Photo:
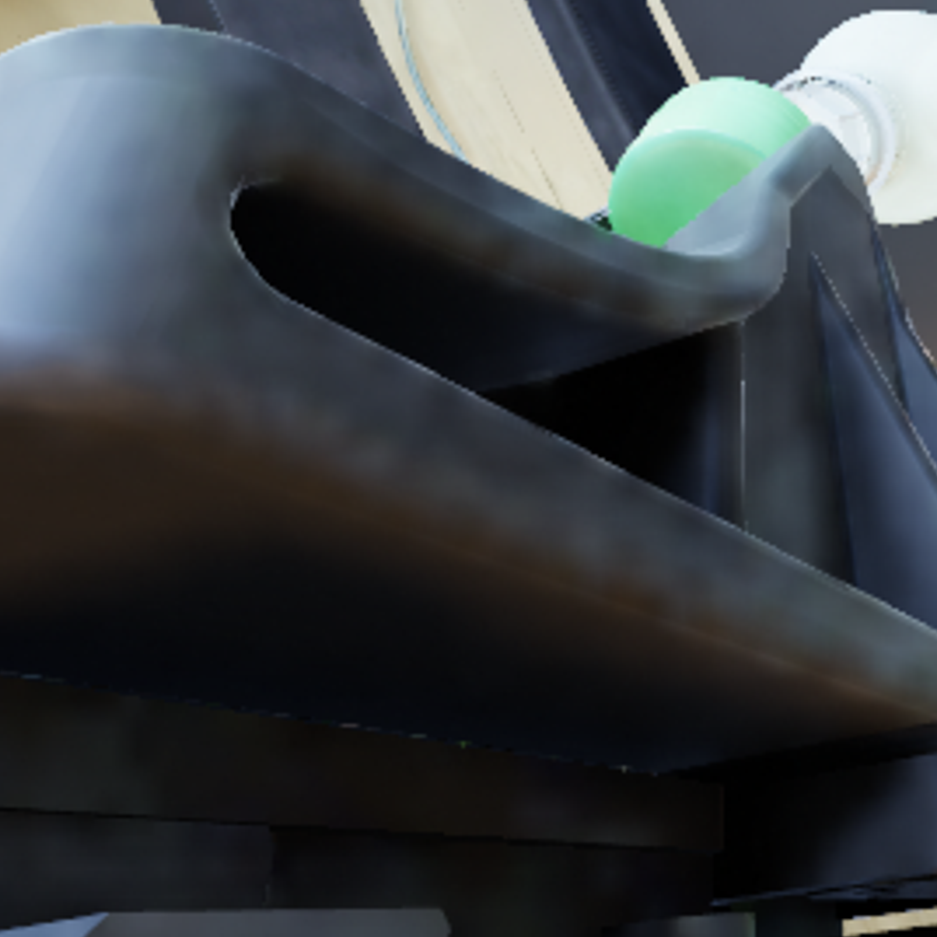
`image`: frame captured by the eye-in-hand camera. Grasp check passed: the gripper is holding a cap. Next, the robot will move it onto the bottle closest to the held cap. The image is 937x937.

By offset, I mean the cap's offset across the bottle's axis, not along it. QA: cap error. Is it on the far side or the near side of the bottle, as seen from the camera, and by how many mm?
Near side, 2 mm

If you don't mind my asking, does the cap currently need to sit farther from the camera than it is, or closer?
farther

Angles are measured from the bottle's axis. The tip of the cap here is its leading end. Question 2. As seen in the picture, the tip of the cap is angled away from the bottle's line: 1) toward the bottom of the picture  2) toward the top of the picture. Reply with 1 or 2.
2

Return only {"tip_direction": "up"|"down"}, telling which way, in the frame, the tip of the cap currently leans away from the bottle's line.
{"tip_direction": "up"}

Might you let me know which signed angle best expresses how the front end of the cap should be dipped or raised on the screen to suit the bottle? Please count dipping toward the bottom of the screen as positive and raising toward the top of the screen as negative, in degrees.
+18°
